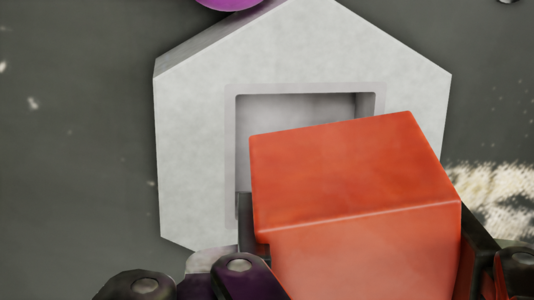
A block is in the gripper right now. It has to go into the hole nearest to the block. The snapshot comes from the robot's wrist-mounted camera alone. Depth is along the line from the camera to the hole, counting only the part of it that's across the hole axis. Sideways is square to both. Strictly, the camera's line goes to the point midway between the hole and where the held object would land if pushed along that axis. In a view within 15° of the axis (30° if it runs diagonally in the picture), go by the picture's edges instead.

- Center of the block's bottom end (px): x=336, y=187
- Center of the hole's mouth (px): x=303, y=157
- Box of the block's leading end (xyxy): [247, 108, 414, 256]
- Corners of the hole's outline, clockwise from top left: x=235, y=94, x=376, y=91, x=364, y=214, x=234, y=220
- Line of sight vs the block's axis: 36 degrees
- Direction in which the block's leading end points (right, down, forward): [-0.06, -0.51, 0.86]
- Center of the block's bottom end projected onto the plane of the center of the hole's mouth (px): x=313, y=146

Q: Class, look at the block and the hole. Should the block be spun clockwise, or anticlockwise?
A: clockwise

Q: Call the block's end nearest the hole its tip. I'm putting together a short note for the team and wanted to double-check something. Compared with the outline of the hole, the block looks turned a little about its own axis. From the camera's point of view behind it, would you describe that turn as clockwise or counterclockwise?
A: Counterclockwise

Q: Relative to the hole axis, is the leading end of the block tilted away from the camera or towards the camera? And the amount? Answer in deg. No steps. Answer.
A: 6 degrees towards

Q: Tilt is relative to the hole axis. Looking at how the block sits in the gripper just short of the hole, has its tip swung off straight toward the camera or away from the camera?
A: Its tip has swung 6° toward the camera.

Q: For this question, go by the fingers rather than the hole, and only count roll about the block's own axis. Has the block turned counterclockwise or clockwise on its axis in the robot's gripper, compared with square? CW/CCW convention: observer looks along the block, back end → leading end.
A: Counterclockwise

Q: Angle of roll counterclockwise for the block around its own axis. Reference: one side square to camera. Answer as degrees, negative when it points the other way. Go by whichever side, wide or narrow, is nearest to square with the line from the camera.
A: -7

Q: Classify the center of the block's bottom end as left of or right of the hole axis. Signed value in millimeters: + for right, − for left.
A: 5.1

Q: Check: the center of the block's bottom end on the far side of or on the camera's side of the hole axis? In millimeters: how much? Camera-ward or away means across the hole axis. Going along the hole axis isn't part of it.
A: 2.2 mm to the camera's side

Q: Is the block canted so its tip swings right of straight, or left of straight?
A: Right

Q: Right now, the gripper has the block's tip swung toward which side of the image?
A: Right
